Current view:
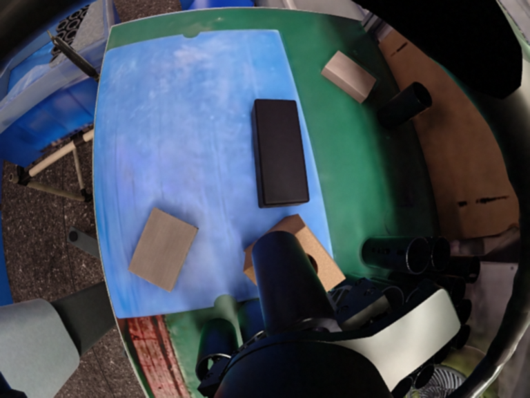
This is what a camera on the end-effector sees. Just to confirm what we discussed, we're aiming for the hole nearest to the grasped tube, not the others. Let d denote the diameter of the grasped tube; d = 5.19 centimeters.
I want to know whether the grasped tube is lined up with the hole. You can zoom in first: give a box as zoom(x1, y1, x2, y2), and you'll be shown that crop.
zoom(150, 150, 350, 350)
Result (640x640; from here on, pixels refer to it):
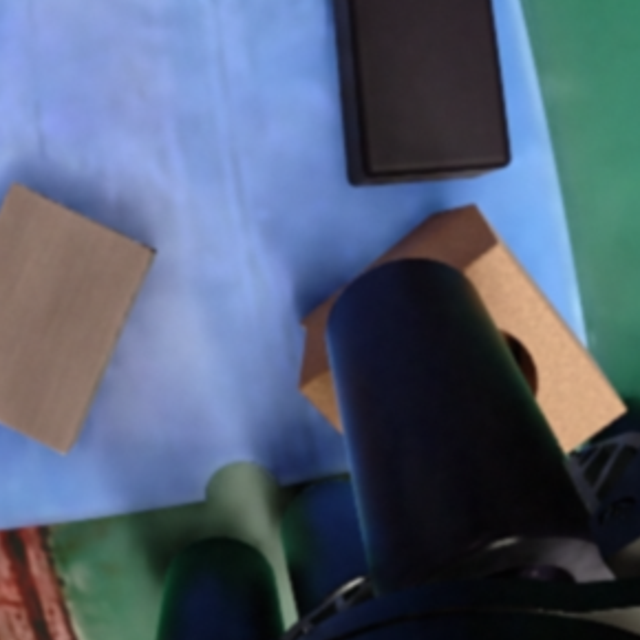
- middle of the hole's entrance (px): x=463, y=391
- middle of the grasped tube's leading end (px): x=405, y=327
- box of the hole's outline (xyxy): [387, 323, 538, 454]
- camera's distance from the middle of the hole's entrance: 26.3 cm
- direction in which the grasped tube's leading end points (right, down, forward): [-0.15, -0.35, 0.92]
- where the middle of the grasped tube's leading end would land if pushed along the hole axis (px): x=404, y=320
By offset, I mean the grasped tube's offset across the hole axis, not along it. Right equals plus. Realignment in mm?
14 mm
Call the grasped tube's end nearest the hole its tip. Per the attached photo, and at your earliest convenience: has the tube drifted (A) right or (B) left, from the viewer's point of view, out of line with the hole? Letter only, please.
B
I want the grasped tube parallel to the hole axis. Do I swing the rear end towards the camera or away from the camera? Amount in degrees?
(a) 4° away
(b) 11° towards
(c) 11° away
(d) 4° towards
b
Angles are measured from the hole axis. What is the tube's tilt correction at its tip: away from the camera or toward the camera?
The tip needs 11° away from the camera.
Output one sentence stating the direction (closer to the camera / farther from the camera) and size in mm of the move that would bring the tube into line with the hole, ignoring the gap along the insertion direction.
Move it 32 mm farther from the camera.
